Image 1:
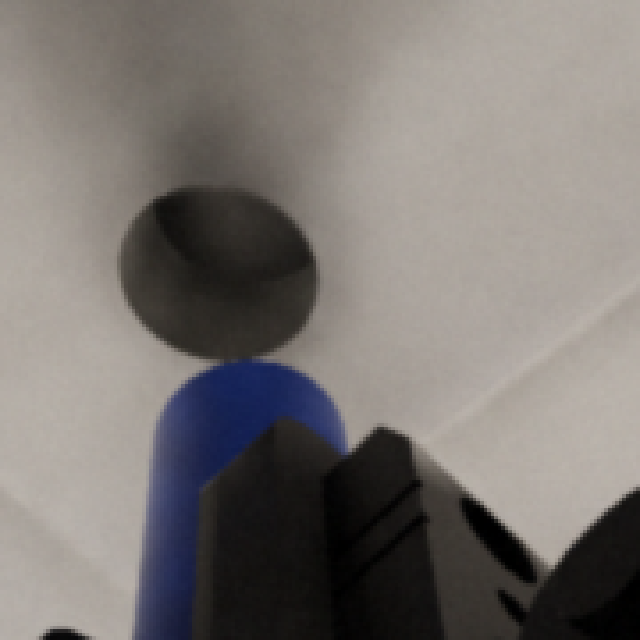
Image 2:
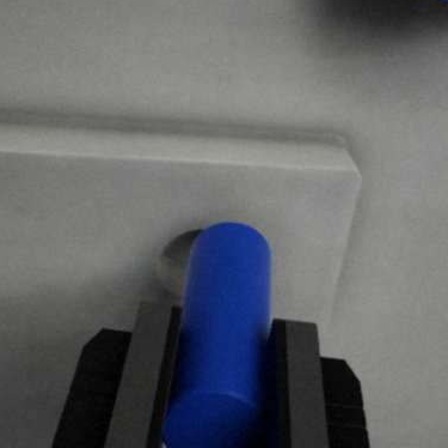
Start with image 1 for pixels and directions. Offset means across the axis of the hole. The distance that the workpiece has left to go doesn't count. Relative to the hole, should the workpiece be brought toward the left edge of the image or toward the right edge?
It should be brought toward the left edge.
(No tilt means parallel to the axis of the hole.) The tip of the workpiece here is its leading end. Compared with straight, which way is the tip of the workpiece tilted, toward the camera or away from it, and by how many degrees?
Away from the camera, 11°
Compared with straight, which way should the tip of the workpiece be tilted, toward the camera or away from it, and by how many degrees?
Toward the camera, 11°
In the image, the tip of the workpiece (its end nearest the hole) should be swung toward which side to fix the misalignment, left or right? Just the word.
right
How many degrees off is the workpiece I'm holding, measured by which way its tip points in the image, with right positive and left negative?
-6°
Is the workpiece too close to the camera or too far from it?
Too far
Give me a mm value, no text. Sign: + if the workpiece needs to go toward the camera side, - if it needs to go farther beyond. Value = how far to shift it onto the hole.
8
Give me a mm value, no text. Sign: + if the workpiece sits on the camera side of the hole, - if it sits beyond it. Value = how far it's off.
-8
